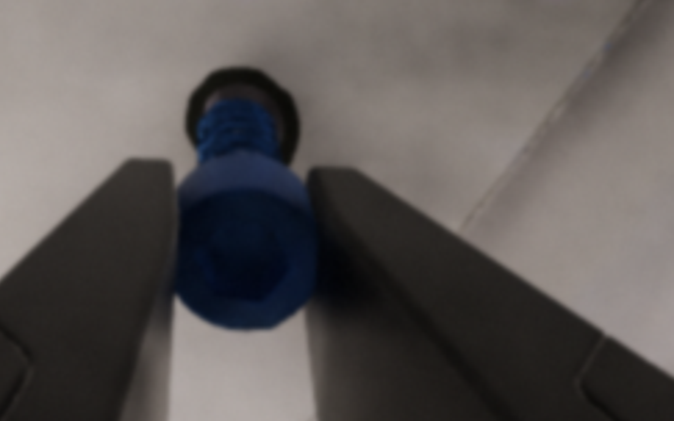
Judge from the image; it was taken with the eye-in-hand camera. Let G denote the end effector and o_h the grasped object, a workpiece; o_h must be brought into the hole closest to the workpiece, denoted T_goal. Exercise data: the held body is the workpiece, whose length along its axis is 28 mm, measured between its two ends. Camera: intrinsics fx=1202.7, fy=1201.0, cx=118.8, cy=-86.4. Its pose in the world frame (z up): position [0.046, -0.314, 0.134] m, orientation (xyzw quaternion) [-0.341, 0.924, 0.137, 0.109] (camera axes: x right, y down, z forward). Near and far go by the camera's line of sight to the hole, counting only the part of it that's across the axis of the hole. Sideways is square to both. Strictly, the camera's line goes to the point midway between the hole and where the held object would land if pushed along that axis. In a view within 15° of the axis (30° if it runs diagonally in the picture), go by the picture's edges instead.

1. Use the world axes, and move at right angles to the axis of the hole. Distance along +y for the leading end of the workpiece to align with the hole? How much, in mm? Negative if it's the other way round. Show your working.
Move right ≈ 0.0 mm, along [-0.98, -0.21, 0.00]
Move to the far side ≈ -0.2 mm, along [-0.21, 0.98, 0.00]
y: 0.0 × -0.21 + -0.2 × 0.98 = -0.2 mm
Answer: -0.2

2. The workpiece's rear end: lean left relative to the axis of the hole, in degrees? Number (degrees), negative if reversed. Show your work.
Leading end at (237, 133)
20 mm back along its center line: (242, 219)
If it were straight, that would be at (190, 213)
The difference has a component of 47.4 px right
At about 11.62 px/mm, that's 47.4 / 11.62 = 4.1 mm
Its rear end leans asin(4.1 / 20) = 12° that way, so its leading end points left
Answer: -12

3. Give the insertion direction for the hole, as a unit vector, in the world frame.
[0.00, 0.00, -1.00]

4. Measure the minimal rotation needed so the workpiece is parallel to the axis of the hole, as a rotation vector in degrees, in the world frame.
[-8, 10, 0]

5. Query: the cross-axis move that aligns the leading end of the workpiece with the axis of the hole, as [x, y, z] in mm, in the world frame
[0.1, -0.2, 0.0]
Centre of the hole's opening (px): (241, 125)
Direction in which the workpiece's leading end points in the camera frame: [0.07, -0.20, 0.98]
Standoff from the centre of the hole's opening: 2.0 mm
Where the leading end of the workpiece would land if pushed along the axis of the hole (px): (240, 127)
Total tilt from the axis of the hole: 13°
